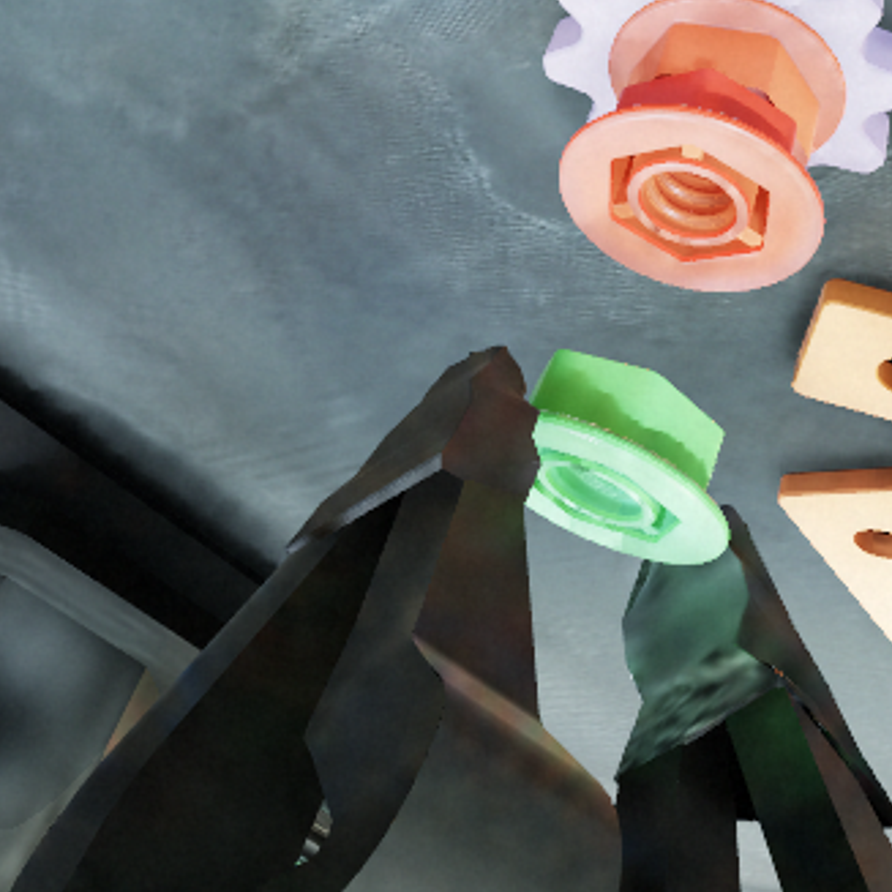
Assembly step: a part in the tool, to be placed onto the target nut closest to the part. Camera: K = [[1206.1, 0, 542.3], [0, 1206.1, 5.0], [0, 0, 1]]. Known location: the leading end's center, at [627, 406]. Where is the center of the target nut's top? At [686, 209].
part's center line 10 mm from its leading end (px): [600, 476]
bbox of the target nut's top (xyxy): [556, 112, 822, 294]
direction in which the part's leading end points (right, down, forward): [0.39, -0.69, 0.61]
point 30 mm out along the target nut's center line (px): [632, 412]
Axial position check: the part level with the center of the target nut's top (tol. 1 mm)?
no
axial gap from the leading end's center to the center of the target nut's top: 17 mm
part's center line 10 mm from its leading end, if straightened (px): [608, 475]
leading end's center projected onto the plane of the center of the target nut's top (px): [655, 302]
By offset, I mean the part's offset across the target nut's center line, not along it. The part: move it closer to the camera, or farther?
Closer
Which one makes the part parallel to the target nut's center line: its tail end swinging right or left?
right
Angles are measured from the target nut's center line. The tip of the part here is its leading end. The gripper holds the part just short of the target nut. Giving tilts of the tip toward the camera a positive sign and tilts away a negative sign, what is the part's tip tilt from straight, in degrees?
+7°
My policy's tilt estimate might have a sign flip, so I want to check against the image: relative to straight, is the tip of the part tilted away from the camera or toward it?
The tip is tilted toward the camera.
